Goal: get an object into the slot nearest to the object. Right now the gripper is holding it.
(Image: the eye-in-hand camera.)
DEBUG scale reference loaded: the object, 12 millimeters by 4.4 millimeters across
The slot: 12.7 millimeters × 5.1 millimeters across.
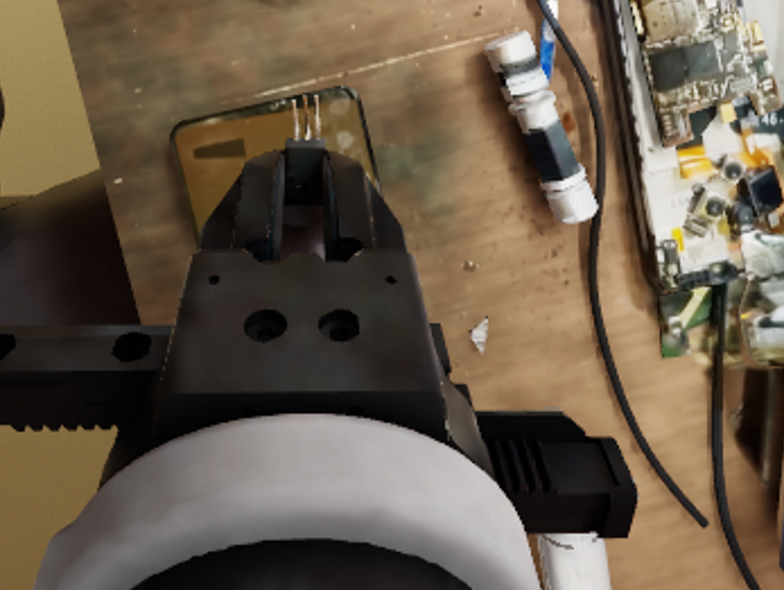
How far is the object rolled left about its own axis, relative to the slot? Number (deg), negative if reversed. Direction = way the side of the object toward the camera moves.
-0.5

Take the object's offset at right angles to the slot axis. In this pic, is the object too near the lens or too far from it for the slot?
Too far

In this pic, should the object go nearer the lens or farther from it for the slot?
Nearer

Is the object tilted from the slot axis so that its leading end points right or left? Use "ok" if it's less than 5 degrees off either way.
ok

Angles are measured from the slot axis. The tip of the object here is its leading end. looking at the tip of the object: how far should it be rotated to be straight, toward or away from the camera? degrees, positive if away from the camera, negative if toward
-3.3°

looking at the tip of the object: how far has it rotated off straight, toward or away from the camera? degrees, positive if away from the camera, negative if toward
+3.3°

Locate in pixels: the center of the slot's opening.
[301, 199]

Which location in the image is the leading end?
[301, 192]

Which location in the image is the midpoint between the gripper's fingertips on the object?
[303, 157]

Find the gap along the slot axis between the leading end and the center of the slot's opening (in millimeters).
1 mm

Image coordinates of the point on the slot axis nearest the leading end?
[301, 196]

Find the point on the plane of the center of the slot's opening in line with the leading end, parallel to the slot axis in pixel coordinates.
[301, 196]
